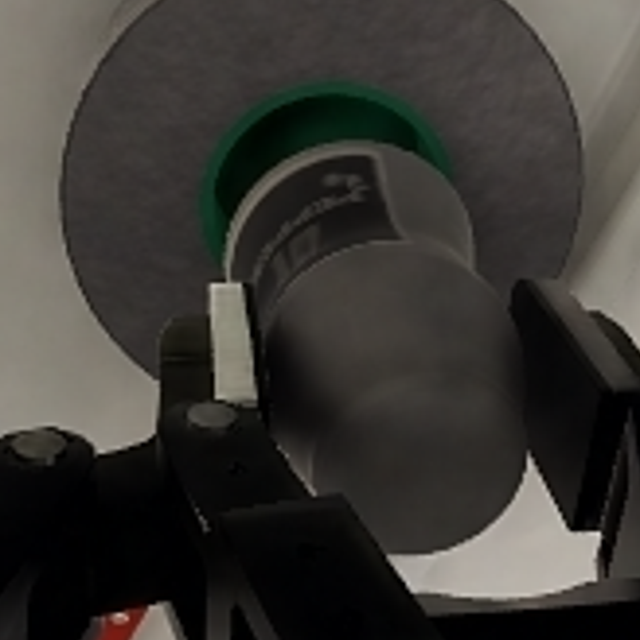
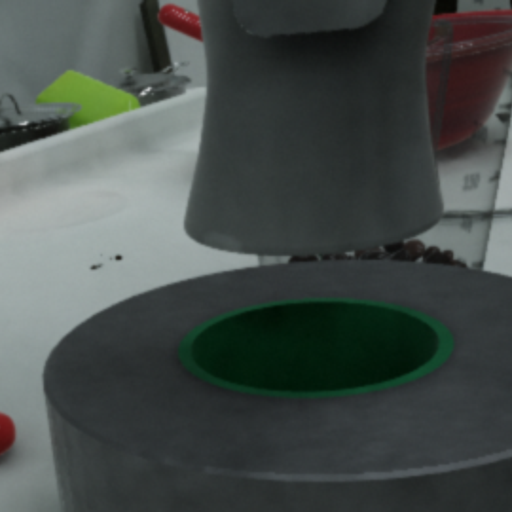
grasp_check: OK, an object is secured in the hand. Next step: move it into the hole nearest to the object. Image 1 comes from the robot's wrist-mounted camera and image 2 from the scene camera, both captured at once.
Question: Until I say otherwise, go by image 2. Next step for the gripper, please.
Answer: Shift the object 0.7 mm to the far side. Then guide it straight in.

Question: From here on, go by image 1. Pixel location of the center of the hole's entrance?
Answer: (328, 205)

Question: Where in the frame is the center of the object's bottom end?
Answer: (349, 258)

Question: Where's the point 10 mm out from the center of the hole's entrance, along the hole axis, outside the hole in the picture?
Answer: (335, 224)

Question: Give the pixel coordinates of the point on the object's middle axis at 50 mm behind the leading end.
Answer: (399, 401)

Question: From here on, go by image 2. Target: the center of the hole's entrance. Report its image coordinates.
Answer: (309, 342)

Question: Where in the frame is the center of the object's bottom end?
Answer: (307, 219)

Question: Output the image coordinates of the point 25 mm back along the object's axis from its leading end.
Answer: (312, 75)

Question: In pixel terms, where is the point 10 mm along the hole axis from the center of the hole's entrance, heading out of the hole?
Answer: (309, 293)

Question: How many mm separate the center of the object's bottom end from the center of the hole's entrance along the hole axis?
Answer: 24.6 mm

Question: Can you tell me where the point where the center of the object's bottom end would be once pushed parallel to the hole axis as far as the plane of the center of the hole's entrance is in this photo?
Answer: (307, 343)

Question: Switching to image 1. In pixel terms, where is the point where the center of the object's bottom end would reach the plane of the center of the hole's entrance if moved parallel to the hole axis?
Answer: (332, 207)
